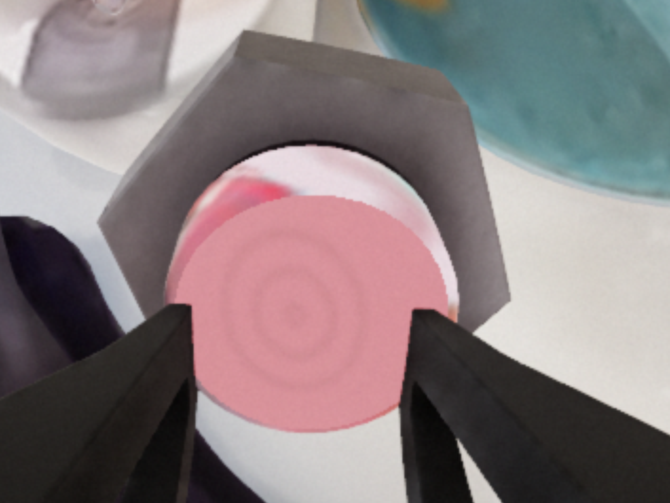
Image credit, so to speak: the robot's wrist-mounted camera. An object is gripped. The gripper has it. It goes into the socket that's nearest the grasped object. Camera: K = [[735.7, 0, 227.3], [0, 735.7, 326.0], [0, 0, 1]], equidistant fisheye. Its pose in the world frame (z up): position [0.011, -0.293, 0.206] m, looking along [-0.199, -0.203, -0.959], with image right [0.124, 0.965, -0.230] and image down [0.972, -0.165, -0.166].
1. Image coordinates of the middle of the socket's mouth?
(311, 261)
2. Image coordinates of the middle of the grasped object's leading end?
(308, 269)
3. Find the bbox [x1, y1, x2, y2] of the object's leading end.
[178, 143, 438, 375]
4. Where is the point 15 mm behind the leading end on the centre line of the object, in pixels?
(311, 313)
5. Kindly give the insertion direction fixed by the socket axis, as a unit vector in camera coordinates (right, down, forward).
[0.08, -0.54, 0.84]
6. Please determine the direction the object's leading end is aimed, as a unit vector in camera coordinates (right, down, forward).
[0.07, -0.54, 0.84]
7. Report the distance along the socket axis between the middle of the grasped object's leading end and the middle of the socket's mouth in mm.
7.3 mm
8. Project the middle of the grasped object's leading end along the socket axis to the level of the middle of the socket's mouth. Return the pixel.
(308, 250)
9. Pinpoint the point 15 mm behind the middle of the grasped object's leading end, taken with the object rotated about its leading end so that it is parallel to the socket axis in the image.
(309, 313)
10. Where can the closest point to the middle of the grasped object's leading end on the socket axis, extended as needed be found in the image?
(311, 280)
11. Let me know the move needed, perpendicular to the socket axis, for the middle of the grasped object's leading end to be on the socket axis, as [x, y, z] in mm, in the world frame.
[1.8, 0.0, -1.7]
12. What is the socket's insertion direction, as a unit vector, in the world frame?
[-0.68, 0.00, -0.73]
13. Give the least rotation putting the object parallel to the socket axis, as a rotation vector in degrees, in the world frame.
[1, 0, -1]
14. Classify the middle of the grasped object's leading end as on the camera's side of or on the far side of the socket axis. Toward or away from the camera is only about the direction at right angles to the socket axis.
Camera's side
